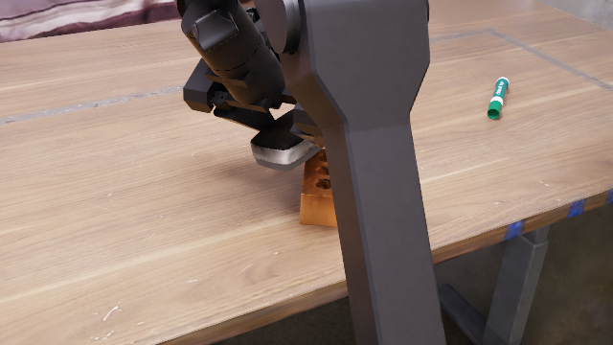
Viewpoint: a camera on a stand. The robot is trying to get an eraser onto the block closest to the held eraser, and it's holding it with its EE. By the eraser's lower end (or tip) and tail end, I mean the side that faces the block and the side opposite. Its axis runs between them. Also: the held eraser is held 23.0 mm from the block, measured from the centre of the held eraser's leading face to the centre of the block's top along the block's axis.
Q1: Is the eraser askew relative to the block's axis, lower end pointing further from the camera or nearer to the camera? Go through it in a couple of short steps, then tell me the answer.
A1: If it were straight, the eraser would be seen about 61° from end-on
It's seen about 63° from end-on
Its tail end leans 63 - 61 = 2° further from the camera, so its lower end points nearer to the camera
Answer: nearer
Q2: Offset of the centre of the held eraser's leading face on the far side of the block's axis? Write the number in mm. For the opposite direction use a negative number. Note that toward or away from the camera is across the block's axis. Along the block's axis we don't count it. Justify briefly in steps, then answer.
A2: Lower end at [299, 147], block at [324, 170]
Gap along the axis ≈ 23.0 mm
Pushed straight on, it lands at [298, 165]
Its miss has a component of 3.9 px further from the camera
Scale that way ≈ 0.46 px/mm
Offset = 3.9 / 0.46 = 8.5 mm
Answer: 8.5
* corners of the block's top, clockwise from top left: [306, 147], [345, 150], [343, 197], [300, 193]
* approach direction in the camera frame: [-0.06, 0.85, 0.52]
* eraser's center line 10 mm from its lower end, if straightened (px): [299, 139]
